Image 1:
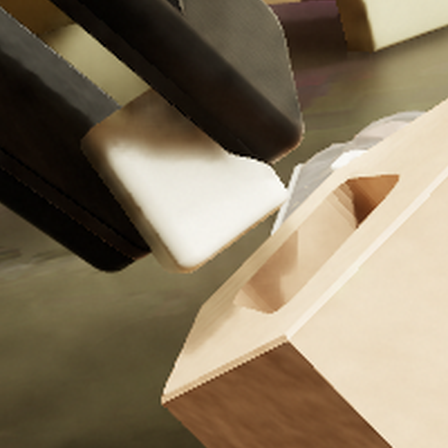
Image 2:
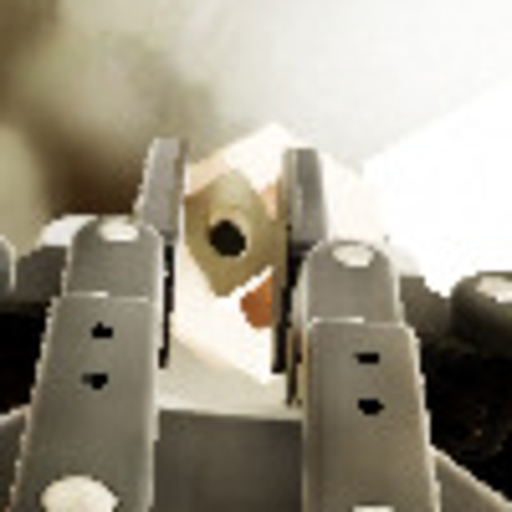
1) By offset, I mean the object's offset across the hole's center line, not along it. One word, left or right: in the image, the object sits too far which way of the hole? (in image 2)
left
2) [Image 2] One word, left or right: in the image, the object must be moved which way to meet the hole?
right
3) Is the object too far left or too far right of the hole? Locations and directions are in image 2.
left
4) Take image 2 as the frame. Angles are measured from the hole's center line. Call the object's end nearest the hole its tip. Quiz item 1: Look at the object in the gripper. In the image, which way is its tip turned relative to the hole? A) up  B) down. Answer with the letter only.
B
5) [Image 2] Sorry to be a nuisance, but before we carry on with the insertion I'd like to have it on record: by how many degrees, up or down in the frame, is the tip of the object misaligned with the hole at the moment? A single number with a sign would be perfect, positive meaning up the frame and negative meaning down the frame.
-6.8°
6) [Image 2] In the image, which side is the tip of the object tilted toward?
Left
